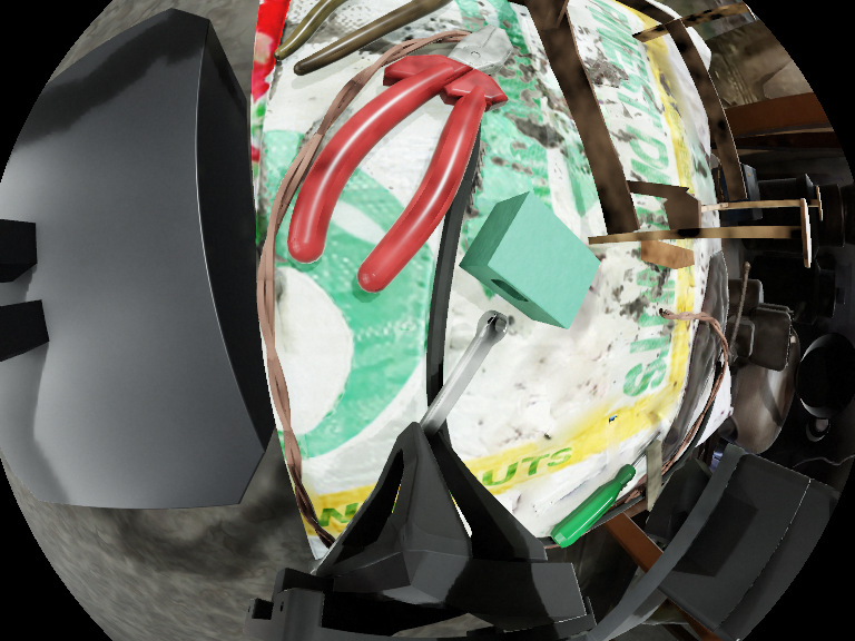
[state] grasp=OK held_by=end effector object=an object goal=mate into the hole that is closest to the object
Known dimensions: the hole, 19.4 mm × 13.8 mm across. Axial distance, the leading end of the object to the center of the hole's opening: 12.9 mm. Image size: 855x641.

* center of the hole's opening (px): (509, 290)
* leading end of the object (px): (501, 313)
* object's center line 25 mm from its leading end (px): (472, 359)
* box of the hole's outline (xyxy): [488, 279, 530, 302]
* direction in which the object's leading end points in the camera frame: [0.53, -0.85, -0.02]
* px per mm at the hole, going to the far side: 0.5
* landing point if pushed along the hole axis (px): (514, 289)
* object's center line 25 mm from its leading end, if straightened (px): (473, 360)

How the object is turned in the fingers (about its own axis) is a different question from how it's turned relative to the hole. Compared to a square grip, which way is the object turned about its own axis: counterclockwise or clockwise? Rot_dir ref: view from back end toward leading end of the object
clockwise

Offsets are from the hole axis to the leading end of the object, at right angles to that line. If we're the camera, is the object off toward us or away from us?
toward us

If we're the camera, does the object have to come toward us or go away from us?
away from us

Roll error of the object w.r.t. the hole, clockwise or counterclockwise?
clockwise

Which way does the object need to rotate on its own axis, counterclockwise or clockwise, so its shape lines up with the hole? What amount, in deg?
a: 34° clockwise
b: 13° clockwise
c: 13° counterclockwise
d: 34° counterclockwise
c

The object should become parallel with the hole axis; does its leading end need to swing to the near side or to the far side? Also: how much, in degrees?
2° to the far side
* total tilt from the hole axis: 2°
